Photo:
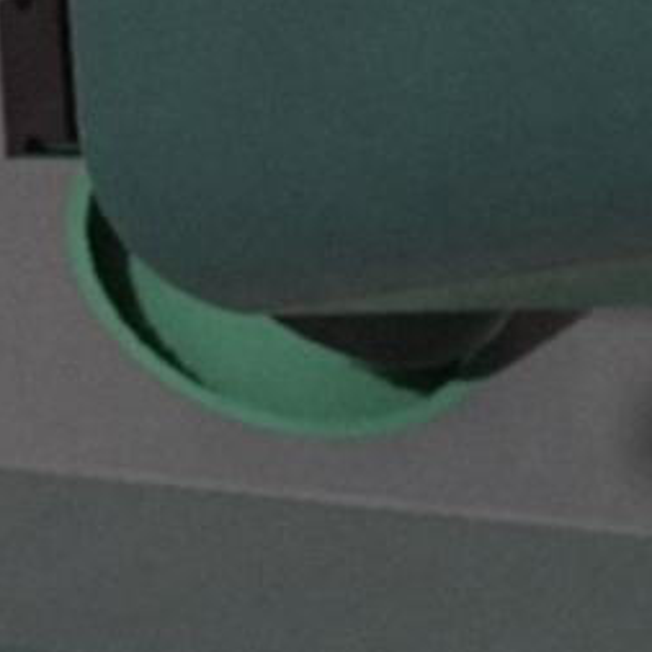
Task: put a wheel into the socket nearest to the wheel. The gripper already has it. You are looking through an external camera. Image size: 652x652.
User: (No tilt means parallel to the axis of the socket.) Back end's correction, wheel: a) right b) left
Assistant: b
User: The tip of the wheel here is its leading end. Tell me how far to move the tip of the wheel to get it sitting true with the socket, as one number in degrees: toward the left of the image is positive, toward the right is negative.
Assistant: -6°
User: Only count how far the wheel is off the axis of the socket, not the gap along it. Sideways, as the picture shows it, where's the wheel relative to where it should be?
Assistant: Too far right
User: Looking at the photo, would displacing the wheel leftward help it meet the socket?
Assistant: Yes
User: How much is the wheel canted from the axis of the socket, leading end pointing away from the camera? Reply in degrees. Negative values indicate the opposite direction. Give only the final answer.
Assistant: -10
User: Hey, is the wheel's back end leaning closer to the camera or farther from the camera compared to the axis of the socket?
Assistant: farther
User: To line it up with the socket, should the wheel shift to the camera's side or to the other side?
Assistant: the other side
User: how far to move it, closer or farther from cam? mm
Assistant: farther, 2 mm
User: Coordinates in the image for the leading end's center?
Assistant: (342, 244)
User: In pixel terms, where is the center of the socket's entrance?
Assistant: (289, 257)
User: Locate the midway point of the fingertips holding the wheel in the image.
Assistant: (369, 106)
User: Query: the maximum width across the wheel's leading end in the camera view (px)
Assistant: 358 px
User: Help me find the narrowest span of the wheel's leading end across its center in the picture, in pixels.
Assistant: 207 px
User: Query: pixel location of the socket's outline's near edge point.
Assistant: (230, 400)
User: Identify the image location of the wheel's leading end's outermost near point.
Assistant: (305, 346)
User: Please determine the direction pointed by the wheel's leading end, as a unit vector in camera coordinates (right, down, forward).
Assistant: [-0.40, 0.69, 0.60]
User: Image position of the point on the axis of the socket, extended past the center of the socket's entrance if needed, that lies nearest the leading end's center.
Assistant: (306, 212)
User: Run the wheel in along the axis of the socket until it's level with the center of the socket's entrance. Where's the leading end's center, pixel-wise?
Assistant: (324, 288)
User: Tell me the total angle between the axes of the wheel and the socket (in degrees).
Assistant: 12 deg
